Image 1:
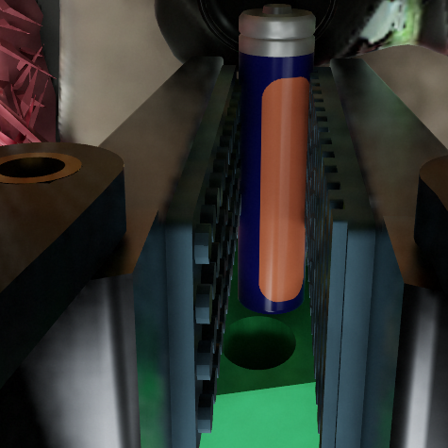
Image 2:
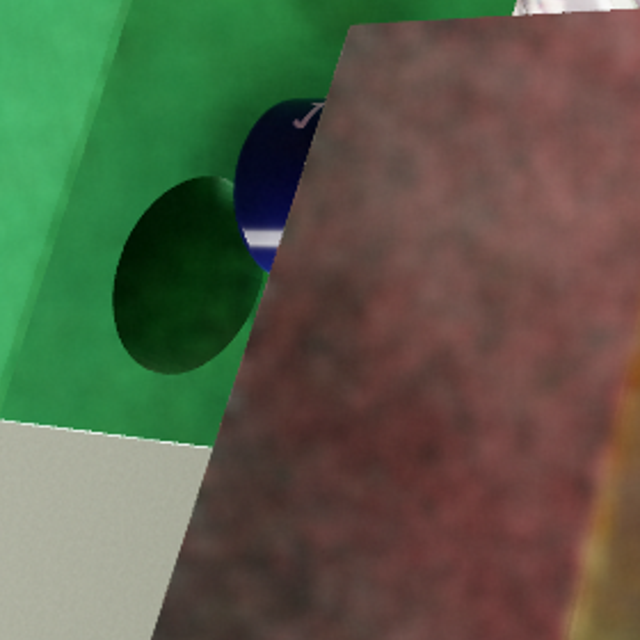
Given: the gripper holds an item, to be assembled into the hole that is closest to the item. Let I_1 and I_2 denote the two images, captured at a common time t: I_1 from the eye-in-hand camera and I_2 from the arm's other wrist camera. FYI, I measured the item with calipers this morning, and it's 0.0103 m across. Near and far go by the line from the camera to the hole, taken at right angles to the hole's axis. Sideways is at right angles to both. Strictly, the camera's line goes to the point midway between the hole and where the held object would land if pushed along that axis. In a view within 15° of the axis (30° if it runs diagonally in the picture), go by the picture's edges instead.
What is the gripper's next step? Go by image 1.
Swing the item's tail end 14° to the near side, pivoting on its leading end. Move the item 0.2 cm left and 0.7 cm to the near side. Then guide it straight in.
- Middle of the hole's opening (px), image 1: [258, 342]
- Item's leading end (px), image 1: [270, 300]
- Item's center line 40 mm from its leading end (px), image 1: [276, 38]
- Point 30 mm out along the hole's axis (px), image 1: [255, 172]
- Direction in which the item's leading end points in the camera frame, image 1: [0.00, 0.93, 0.37]
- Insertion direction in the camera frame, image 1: [0.03, 0.82, 0.58]
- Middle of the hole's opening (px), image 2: [191, 274]
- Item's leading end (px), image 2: [287, 188]
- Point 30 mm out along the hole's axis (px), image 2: [562, 424]
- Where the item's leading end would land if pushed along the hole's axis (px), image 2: [260, 178]
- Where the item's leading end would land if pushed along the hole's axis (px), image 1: [270, 312]

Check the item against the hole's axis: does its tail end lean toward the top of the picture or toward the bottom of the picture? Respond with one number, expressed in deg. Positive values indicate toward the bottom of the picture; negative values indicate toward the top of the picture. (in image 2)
-13

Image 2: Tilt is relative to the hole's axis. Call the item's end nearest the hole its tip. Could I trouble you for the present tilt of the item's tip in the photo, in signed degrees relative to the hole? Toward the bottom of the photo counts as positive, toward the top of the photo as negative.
+13°

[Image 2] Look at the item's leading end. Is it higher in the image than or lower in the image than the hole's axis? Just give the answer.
Higher
